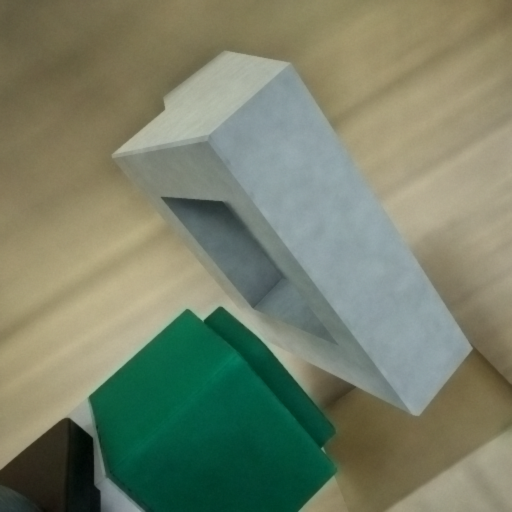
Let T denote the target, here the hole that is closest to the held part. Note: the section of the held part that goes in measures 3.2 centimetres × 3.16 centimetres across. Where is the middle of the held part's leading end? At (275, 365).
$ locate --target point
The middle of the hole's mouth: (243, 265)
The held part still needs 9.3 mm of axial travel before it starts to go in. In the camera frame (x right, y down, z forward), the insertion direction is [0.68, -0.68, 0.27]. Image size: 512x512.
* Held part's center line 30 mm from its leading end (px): (160, 472)
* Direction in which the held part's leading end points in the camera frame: [0.74, -0.65, 0.16]
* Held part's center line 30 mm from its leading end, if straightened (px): (167, 483)
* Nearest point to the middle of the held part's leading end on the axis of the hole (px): (210, 297)
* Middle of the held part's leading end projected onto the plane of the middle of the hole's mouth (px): (306, 332)
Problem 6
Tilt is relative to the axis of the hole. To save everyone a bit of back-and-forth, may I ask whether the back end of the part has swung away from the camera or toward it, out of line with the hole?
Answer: Away
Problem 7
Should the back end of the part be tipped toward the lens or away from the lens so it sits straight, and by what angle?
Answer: Toward the lens, 6°
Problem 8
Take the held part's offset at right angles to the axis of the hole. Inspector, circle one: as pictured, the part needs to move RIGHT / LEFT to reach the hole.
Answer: Left
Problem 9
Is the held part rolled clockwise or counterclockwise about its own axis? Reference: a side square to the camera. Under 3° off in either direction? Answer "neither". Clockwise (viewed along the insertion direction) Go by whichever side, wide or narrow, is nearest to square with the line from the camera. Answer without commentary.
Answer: Clockwise
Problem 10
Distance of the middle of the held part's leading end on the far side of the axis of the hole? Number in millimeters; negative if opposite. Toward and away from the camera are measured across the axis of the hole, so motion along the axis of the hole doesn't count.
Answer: 3
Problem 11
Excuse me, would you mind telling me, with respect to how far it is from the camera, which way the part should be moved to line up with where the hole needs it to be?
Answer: Nearer the camera
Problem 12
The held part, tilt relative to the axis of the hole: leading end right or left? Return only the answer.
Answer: Right
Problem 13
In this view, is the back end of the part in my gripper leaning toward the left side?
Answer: Yes
